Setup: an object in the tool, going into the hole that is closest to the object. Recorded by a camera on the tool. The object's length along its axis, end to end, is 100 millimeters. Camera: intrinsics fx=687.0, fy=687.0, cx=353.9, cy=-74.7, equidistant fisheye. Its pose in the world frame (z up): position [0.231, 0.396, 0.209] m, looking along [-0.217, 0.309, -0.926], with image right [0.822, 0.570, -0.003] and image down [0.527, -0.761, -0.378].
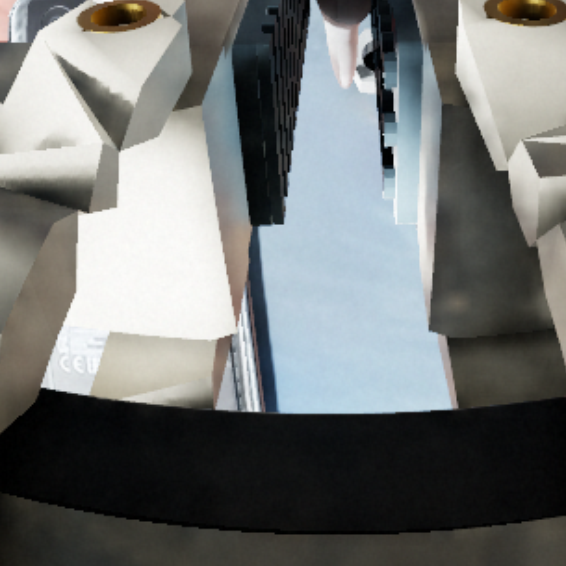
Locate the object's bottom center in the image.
(345,81)
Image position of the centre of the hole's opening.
(378,55)
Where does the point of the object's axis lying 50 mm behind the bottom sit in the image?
(342,43)
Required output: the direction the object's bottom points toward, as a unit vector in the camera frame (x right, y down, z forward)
[0.00, 0.37, 0.93]
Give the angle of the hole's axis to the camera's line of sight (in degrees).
11 deg
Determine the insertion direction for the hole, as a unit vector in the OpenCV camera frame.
[0.00, 0.38, 0.93]
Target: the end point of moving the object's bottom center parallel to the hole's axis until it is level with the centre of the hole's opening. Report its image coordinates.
(345,82)
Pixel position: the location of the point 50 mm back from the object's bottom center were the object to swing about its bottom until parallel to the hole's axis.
(341,41)
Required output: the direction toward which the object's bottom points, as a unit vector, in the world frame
[-0.01, 0.00, -1.00]
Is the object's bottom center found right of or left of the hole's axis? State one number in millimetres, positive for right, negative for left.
-9.0
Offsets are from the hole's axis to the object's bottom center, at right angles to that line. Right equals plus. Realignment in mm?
9.0 mm
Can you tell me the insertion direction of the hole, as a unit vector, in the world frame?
[0.00, 0.00, -1.00]
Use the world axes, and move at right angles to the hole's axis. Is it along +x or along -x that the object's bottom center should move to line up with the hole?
+x
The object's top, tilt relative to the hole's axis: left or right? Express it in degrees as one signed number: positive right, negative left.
0
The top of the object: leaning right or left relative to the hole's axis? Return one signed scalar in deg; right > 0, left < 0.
0
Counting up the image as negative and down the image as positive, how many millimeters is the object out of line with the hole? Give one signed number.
+7.3 mm
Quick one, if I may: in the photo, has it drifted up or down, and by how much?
Down, 7.3 mm
